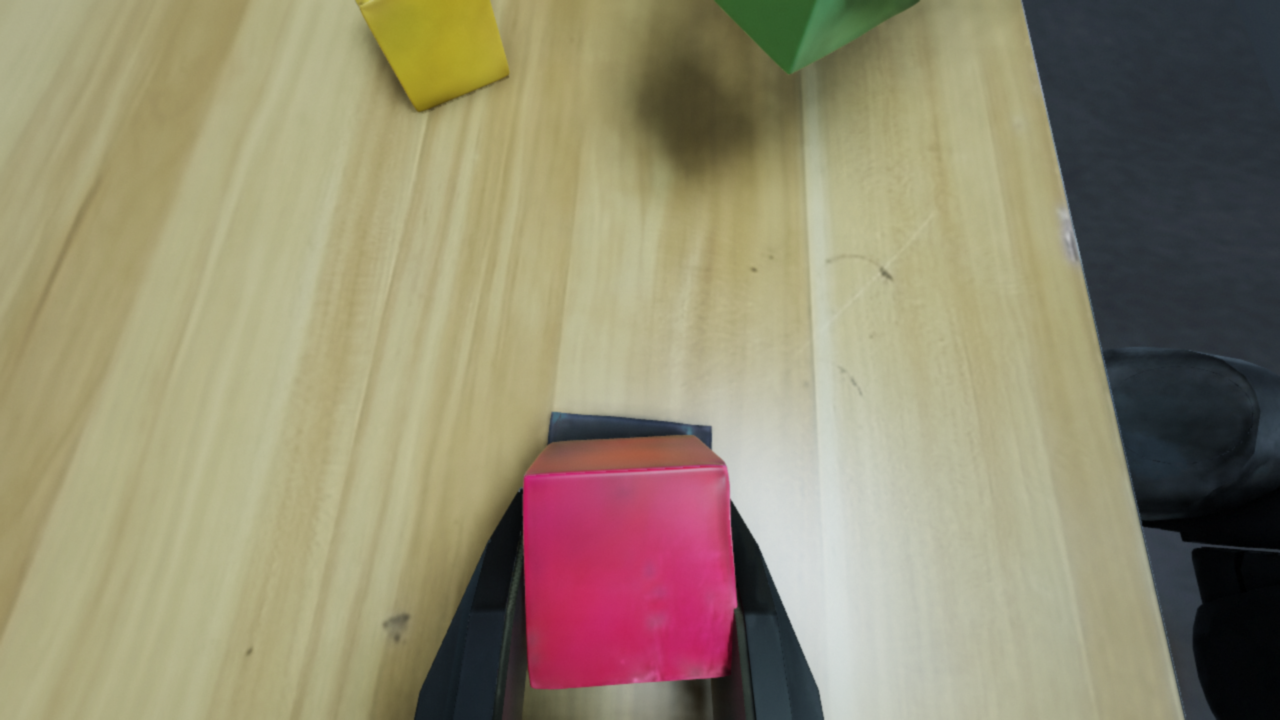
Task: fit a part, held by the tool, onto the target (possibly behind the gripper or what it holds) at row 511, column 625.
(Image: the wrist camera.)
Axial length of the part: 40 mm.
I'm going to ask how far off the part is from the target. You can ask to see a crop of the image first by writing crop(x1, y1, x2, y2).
crop(410, 350, 780, 720)
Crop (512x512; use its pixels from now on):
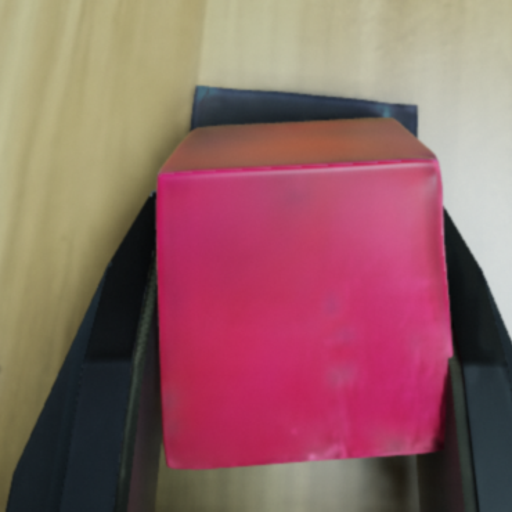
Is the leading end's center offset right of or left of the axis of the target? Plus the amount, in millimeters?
Right, 0.4 mm
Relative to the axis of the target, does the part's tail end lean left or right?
Right
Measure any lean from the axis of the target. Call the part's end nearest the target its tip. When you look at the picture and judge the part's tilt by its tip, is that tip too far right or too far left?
The tip is too far left.
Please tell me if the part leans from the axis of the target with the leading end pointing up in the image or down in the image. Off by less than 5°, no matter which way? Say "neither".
Up
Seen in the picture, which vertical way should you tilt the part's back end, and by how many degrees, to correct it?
Up, 14°
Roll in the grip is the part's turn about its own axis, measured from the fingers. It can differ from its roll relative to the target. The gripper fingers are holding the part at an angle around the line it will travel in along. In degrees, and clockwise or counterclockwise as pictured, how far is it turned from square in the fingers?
6 degrees, counterclockwise
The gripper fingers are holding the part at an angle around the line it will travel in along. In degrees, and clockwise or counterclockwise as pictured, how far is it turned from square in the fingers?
6 degrees, counterclockwise
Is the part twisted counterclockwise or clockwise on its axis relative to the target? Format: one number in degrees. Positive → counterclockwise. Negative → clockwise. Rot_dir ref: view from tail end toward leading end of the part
+6
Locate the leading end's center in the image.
[299, 223]
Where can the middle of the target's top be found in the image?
[298, 223]
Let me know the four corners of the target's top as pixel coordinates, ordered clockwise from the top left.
[192, 84], [419, 98], [416, 378], [161, 363]
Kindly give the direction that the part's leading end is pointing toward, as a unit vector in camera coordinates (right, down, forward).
[-0.06, 0.04, 1.00]
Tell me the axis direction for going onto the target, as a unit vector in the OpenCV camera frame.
[-0.02, 0.28, 0.96]
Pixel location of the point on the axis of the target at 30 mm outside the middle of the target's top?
[295, 228]
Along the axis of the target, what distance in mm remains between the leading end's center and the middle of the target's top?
Unclear when looking along the axis: roughly 5 to 20 mm. A side view would settle it.
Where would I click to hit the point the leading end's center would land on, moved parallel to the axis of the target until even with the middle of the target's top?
[300, 222]
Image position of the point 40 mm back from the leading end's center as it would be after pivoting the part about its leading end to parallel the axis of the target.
[297, 232]
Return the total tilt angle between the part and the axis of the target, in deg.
14°
